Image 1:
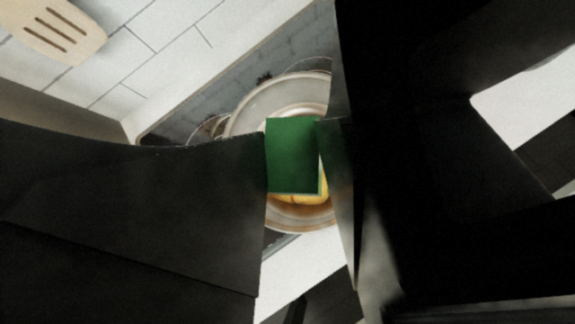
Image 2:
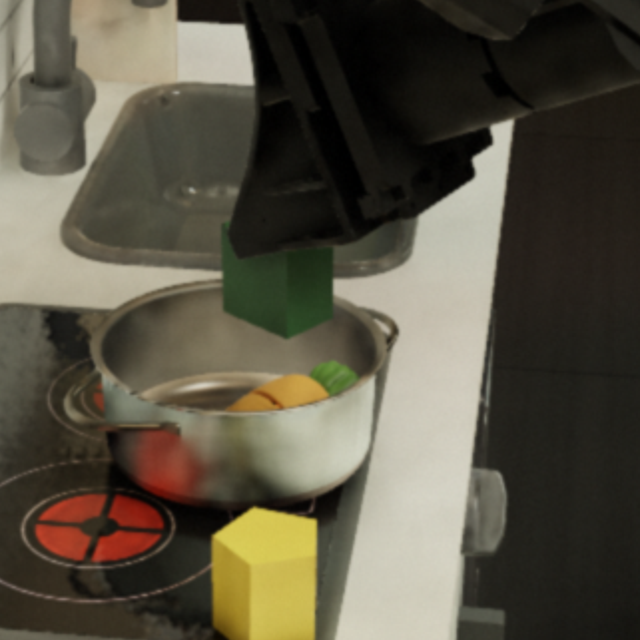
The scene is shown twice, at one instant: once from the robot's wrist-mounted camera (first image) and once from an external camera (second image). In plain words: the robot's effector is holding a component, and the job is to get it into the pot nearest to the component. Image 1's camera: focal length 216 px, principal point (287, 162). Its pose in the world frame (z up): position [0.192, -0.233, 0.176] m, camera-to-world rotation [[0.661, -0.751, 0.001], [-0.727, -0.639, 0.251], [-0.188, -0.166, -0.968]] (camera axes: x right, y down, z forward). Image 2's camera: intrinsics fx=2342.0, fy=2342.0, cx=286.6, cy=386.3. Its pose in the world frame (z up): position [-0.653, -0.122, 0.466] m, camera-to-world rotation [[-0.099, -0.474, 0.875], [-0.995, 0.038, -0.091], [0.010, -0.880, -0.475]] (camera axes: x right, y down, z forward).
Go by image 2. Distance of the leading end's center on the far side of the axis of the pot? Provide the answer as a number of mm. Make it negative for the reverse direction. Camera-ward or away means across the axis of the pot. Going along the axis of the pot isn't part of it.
-7.4
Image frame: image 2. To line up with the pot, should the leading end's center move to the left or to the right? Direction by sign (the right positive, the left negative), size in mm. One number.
-15.9
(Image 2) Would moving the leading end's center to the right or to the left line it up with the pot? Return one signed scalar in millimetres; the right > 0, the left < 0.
-15.9
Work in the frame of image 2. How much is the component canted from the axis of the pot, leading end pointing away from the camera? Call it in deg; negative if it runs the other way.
0
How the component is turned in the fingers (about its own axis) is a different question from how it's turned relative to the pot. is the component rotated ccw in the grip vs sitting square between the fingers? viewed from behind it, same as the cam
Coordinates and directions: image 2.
no
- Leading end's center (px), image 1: (301, 166)
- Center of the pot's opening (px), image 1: (296, 147)
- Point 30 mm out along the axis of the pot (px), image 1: (289, 136)
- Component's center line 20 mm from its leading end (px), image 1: (296, 161)
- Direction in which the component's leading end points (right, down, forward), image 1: [0.19, 0.18, 0.96]
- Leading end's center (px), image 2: (277, 314)
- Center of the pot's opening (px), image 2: (238, 342)
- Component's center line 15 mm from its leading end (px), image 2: (277, 281)
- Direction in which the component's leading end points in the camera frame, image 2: [0.01, 0.88, 0.47]
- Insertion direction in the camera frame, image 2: [-0.01, 0.88, 0.47]
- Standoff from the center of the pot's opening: 16.5 mm
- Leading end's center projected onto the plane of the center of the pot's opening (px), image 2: (277, 350)
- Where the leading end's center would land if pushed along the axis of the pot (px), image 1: (304, 170)
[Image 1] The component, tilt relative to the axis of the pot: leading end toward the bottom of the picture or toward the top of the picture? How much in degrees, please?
1° down
